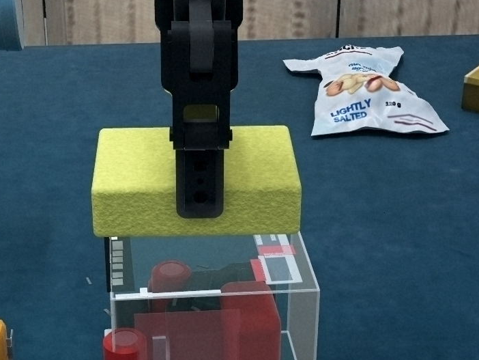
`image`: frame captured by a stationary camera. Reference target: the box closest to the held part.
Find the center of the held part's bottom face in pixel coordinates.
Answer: [195, 202]
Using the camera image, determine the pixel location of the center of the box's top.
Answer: [205, 252]
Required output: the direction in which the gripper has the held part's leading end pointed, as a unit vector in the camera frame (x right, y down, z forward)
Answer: [0.02, 0.88, 0.48]
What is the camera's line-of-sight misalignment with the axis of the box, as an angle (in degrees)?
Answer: 60
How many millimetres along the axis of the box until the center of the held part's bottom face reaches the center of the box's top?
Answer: 29 mm
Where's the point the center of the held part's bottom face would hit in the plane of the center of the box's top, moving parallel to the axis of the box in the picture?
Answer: [195, 253]
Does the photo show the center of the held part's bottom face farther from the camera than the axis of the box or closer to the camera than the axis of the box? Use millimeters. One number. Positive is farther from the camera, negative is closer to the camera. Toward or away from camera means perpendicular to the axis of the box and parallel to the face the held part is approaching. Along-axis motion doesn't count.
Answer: -1
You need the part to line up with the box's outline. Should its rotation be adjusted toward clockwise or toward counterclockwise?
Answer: It should be adjusted toward counterclockwise.
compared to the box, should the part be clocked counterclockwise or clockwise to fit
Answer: counterclockwise
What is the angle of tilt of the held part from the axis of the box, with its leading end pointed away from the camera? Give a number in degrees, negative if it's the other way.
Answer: 1
